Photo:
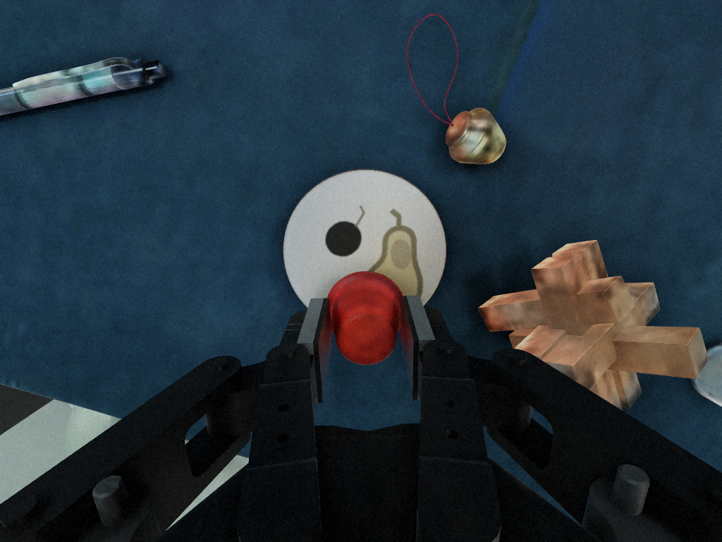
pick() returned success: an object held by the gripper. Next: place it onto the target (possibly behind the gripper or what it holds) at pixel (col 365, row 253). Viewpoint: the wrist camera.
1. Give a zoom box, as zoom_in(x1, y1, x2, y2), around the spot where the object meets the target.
zoom_in(180, 100, 560, 480)
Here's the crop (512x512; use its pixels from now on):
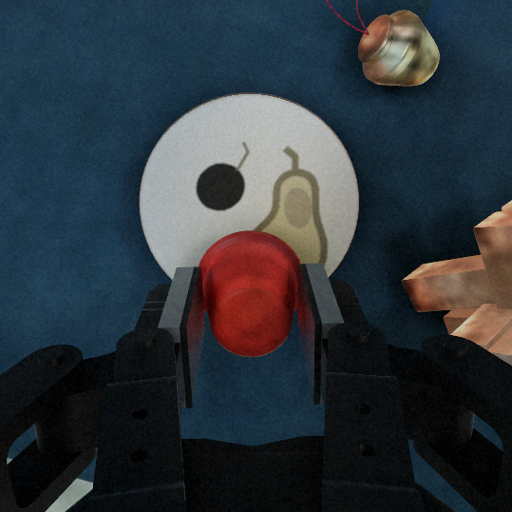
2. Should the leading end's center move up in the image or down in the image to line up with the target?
Up
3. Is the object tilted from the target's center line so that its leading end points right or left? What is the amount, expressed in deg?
Right, 1°
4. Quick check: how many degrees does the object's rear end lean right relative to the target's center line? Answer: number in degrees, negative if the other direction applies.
-1
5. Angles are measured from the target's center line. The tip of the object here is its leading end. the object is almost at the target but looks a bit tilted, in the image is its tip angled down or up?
its tip is angled up.
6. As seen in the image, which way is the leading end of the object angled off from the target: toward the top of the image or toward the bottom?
top
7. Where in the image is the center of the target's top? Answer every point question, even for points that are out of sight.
(249, 206)
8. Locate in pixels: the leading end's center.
(250, 281)
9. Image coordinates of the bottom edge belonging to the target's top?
(249, 312)
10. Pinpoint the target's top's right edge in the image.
(359, 206)
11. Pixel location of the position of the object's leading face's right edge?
(304, 281)
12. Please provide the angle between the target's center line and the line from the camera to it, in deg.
8°
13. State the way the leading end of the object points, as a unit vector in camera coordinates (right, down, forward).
[0.00, -0.34, 0.94]
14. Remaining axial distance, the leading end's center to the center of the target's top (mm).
Can't tell exactly when looking along the axis: about 0 to 16 mm. A side view would settle it.
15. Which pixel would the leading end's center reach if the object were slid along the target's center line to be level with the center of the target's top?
(249, 272)
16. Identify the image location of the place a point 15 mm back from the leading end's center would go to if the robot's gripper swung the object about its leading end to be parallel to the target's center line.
(251, 295)
